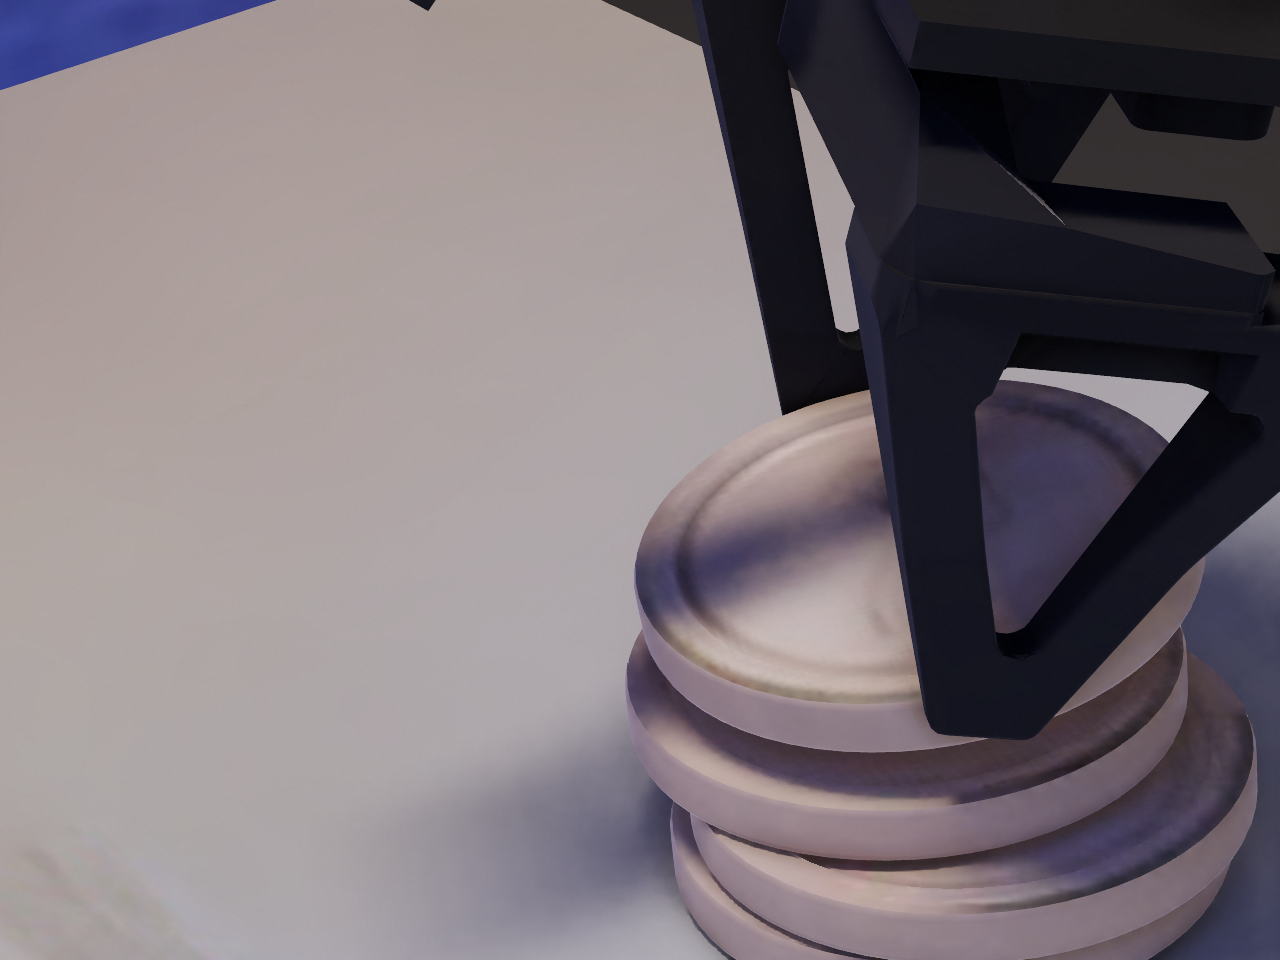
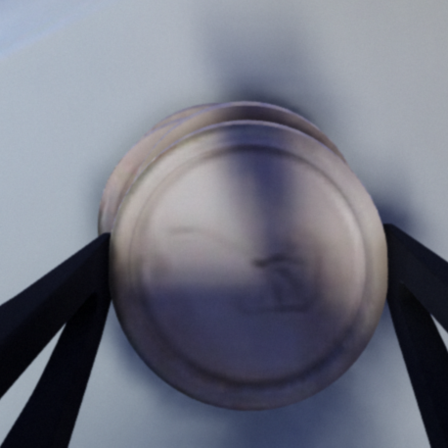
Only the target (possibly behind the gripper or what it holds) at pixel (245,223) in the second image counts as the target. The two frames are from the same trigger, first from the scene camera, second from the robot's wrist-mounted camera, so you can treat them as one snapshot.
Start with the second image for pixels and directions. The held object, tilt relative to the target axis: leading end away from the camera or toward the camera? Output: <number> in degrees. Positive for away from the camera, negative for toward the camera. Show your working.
If it were straight, the held object would be seen about 30° from end-on
It's seen about 25° from end-on
Its tail end leans 30 - 25 = 5° toward the camera, so its leading end points away from the camera
Answer: 5
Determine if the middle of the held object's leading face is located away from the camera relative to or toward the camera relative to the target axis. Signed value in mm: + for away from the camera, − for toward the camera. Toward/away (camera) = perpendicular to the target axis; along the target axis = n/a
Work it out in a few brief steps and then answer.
The second image: leading end at (247, 251), target at (245, 223)
The first image: leading end at (921, 581), target at (902, 651)
Let g be the gap along the axis, d the offset away from the second image's camera, and s the offset to the right in the second image
s ≈ 0.0 mm
In the second image it looks 7.8 mm out along the axis: 0.44 g + 0.9 d = 7.8
In the first image it looks 9.6 mm out along the axis: 0.85 g + 0.13 d + 0.51 s = 9.6
Solving: g = 10.8 mm, d = 3.4 mm
Answer: 3.4
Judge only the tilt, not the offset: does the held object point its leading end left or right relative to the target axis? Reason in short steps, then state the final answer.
Leading end at (247, 251)
10 mm back along its center line: (246, 268)
If it were straight, that would be at (248, 271)
The difference has a component of 1.9 px left
At about 3.65 px/mm, that's 1.9 / 3.65 = 0.5 mm
Its tail end leans asin(0.5 / 10) = 3° that way, so its leading end points right
Answer: right
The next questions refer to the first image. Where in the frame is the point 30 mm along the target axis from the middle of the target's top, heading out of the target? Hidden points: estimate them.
(888, 465)
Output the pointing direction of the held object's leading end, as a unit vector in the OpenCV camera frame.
[0.17, 0.83, 0.53]
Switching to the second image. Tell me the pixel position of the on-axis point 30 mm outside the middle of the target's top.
(249, 281)
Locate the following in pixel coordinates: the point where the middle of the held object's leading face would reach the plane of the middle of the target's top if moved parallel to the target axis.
(246, 233)
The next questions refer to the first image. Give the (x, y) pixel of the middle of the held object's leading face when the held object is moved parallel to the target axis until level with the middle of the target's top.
(926, 646)
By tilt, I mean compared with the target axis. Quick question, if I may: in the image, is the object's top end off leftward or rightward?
It is off 4° leftward.
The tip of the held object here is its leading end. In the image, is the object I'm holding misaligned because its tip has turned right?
Yes
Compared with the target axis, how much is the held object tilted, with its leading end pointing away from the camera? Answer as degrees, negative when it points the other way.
4
